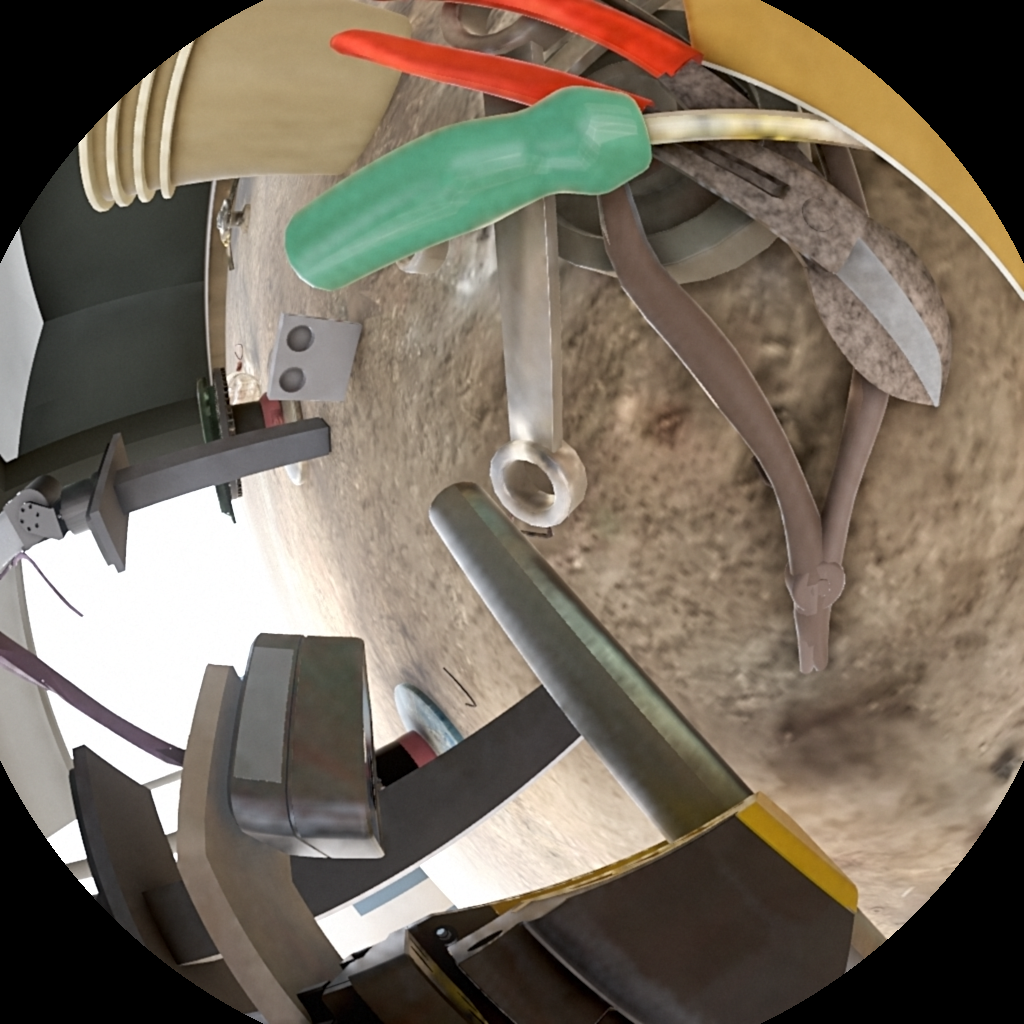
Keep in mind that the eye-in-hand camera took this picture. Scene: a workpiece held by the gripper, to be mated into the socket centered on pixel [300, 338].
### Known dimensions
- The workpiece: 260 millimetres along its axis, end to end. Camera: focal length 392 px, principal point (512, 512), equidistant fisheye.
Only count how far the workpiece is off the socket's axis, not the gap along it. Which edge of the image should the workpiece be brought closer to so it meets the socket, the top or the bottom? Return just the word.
top

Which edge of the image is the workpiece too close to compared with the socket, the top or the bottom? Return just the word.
bottom

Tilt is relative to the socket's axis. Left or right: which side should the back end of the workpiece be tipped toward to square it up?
Right

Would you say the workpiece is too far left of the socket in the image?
Yes
